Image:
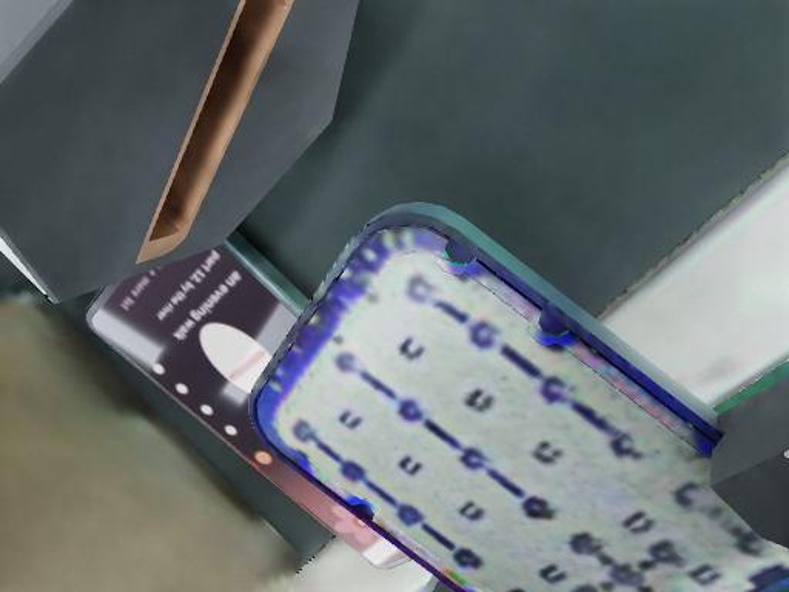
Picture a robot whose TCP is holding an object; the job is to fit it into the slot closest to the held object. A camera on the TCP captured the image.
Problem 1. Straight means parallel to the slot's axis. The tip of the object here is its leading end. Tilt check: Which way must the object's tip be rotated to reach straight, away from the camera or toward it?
The tip must be rotated 5.7° away from the camera.
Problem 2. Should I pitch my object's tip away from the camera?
Yes.
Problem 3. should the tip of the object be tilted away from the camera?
yes
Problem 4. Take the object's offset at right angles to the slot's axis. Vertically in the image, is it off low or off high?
Low
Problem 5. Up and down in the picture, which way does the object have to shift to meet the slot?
Up
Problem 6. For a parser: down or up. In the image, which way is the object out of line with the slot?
down
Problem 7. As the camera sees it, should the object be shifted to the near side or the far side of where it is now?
the far side
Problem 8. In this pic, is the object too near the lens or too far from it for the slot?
Too near
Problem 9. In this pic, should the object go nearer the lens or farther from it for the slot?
Farther
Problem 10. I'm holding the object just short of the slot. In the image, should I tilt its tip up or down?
Up
